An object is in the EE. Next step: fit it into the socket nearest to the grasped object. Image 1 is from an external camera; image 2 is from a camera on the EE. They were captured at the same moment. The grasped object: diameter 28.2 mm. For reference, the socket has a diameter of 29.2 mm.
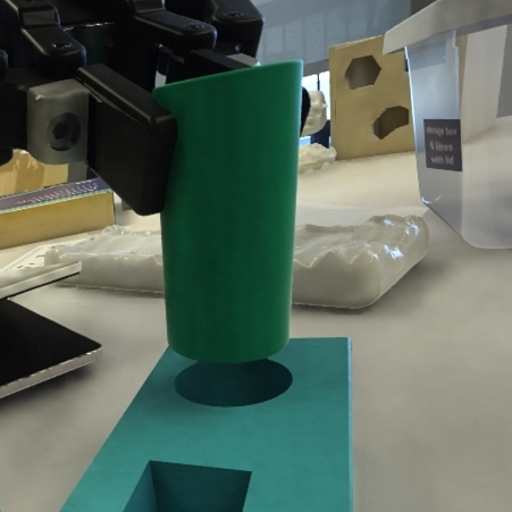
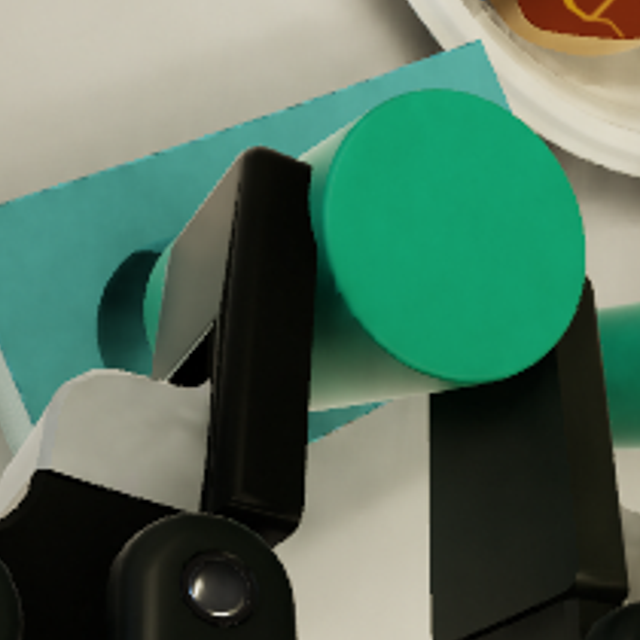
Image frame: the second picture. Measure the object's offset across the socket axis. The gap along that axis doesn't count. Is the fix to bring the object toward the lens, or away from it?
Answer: Toward the lens, 3.0 mm.

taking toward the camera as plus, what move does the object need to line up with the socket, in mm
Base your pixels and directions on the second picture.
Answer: +3.0 mm

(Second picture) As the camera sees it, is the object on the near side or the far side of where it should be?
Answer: the far side

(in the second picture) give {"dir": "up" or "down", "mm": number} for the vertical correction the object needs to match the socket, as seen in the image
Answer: {"dir": "down", "mm": 1.1}

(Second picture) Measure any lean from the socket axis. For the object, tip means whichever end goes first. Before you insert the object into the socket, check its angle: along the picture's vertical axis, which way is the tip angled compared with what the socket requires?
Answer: Down
